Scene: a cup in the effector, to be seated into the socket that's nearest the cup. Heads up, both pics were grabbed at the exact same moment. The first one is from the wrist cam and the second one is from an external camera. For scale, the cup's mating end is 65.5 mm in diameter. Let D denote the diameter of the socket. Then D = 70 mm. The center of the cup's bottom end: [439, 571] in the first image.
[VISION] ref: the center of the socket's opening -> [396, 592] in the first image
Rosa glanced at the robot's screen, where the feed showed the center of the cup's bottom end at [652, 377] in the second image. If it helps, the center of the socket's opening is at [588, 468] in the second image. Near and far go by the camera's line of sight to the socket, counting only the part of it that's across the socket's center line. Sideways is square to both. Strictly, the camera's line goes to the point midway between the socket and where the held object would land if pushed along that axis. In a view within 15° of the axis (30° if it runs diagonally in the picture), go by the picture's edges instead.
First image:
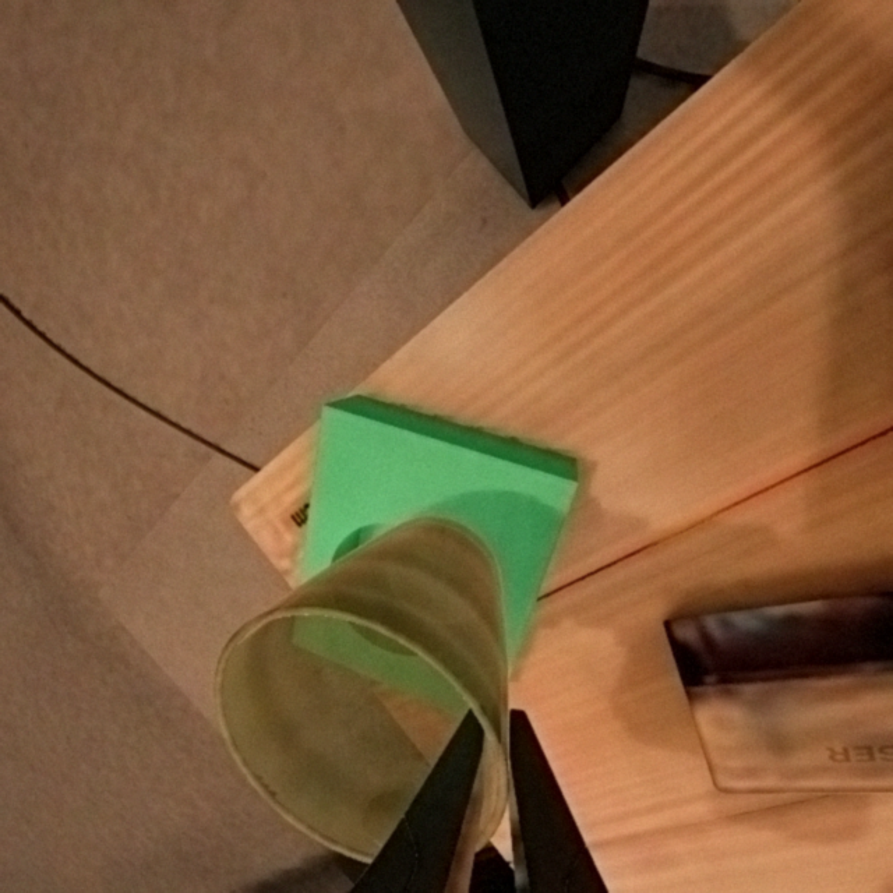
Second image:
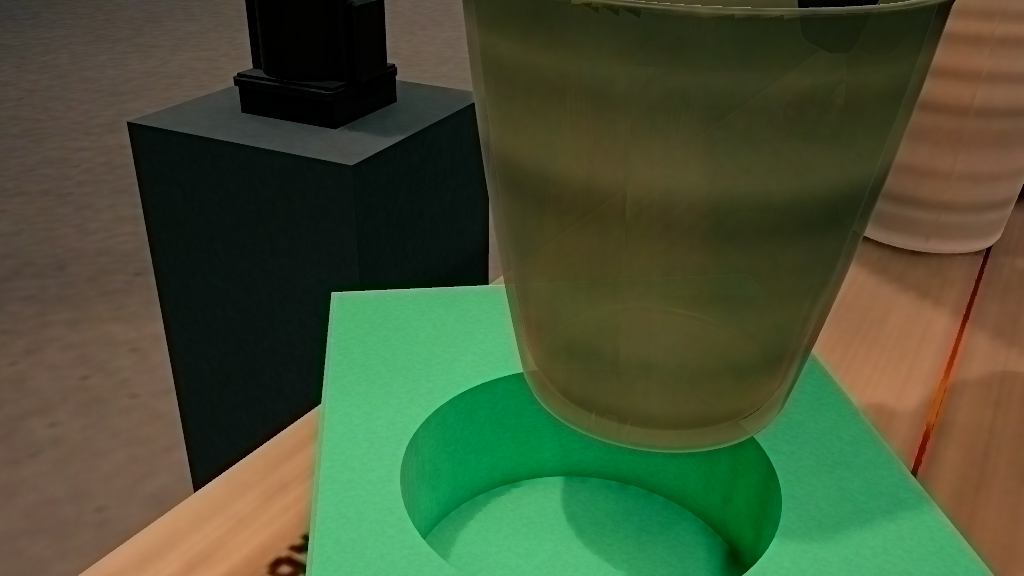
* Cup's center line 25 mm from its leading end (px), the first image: [420, 607]
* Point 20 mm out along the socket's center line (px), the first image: [378, 619]
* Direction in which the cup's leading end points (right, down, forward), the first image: [0.27, -0.26, 0.93]
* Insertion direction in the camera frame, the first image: [0.27, -0.25, 0.93]
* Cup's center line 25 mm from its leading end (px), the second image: [664, 269]
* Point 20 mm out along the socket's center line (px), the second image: [595, 378]
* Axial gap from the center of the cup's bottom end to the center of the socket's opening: 4.7 mm
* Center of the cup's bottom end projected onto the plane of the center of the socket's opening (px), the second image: [650, 396]
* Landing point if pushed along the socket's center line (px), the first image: [442, 565]

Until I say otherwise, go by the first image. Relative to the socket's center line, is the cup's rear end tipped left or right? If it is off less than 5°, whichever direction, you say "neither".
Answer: neither

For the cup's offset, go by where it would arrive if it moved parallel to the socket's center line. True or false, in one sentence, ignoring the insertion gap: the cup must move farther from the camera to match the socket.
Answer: True, it must move farther from the camera.

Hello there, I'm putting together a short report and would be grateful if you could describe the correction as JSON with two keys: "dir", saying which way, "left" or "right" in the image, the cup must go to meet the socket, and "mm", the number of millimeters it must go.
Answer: {"dir": "left", "mm": 11.7}

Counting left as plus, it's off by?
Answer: -11.7 mm
